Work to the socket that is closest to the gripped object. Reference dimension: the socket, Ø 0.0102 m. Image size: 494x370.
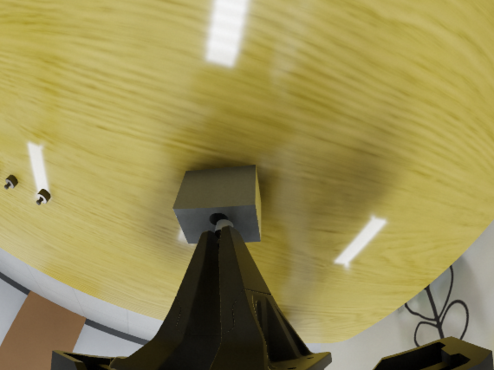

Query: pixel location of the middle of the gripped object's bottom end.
[225, 224]

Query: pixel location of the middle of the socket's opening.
[218, 219]

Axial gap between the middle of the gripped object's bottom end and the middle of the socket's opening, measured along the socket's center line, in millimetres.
1.9 mm

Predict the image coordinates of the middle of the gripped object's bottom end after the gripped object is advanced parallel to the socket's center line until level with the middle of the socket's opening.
[225, 221]

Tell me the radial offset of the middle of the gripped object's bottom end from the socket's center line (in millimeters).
3.5
